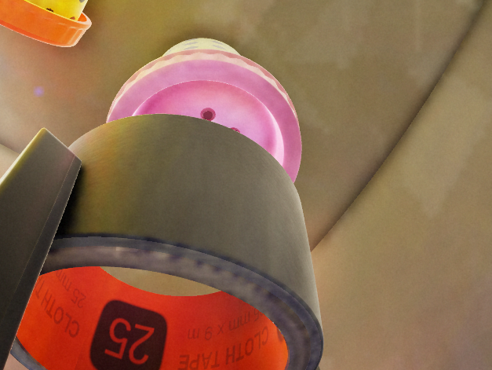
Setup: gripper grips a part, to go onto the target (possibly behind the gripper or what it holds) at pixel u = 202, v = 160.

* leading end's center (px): (170, 229)
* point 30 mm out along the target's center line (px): (200, 241)
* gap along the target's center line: 30.8 mm
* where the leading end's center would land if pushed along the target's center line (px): (179, 148)
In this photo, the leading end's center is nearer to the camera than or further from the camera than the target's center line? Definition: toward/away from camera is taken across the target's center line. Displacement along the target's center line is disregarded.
nearer
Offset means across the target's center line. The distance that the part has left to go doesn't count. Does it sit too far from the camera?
No.
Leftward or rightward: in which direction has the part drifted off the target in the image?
Leftward
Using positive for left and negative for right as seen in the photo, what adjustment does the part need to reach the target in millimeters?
-5.6 mm
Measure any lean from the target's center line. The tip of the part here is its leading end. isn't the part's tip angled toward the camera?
yes
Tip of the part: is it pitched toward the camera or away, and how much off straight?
Toward, 4°
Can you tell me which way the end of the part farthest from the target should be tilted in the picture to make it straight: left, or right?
Right
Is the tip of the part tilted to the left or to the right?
The tip is tilted to the right.
